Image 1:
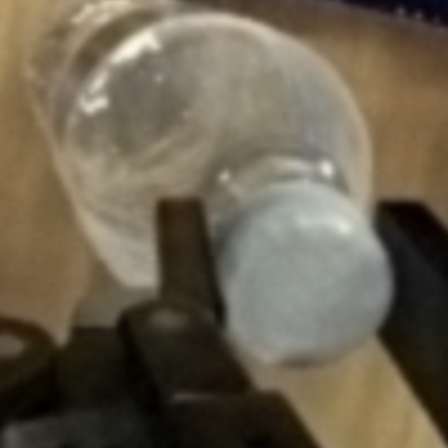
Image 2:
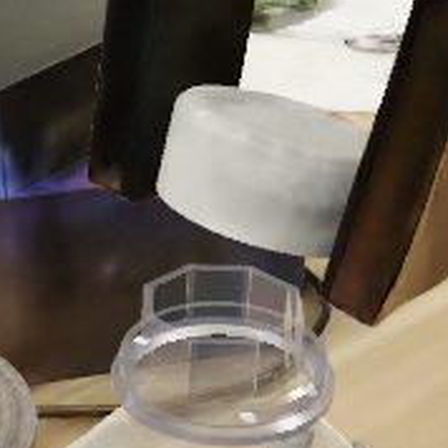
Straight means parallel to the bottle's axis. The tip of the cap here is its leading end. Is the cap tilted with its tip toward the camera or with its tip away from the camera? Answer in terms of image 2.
It's tilted 9° with its tip toward the camera.
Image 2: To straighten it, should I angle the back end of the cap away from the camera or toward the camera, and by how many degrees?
Toward the camera, 9 degrees
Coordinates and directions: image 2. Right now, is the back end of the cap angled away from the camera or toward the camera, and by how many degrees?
Away from the camera, 9 degrees
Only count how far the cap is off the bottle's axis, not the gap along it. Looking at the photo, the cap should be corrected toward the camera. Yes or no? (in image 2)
No
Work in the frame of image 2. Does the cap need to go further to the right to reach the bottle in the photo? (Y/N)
N
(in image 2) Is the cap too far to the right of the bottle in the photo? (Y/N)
Y
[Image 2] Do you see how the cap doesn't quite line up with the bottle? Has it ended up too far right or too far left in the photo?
It's ended up too far right.
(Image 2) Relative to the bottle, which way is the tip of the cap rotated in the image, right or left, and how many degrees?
Left, 13 degrees
